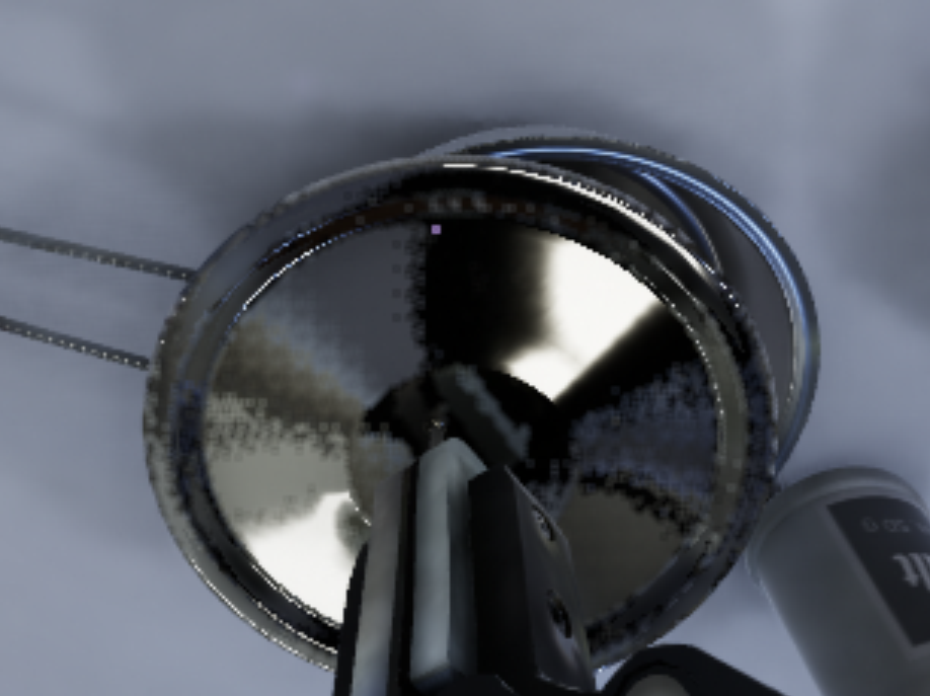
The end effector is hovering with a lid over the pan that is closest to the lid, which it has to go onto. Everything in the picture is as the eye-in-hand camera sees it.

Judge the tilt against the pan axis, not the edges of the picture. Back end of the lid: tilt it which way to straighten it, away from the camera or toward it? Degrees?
Away from the camera, 7°

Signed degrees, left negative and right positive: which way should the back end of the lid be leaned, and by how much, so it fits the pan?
+3°

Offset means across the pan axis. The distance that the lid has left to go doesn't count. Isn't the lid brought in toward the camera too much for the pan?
Yes

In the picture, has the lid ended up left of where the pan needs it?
Yes

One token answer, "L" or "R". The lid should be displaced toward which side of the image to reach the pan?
R

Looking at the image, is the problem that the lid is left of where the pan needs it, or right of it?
It's left of it.
